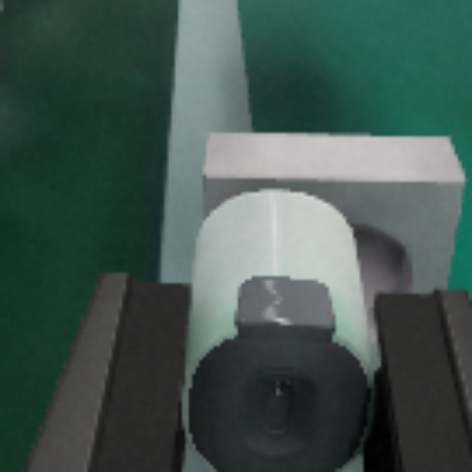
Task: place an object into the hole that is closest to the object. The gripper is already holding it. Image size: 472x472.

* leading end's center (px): (274, 267)
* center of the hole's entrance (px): (339, 289)
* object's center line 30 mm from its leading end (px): (277, 386)
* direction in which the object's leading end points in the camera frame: [0.03, -0.48, 0.88]
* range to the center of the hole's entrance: 16.2 cm
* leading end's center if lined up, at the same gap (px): (345, 339)
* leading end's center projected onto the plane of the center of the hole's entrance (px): (273, 220)
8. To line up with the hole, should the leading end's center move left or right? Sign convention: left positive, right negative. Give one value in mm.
-11
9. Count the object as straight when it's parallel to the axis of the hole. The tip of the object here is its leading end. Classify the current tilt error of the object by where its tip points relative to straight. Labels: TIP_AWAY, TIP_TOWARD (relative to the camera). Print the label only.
TIP_AWAY
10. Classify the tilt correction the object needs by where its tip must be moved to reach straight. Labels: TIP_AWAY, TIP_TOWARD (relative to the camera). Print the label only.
TIP_TOWARD
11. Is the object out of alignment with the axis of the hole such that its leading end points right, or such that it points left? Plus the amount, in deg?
0°
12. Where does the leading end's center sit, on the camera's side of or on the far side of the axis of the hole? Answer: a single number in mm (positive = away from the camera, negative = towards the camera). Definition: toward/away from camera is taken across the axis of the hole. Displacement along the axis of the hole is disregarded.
-17
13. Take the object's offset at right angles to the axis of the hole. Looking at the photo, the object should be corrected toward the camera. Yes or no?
No
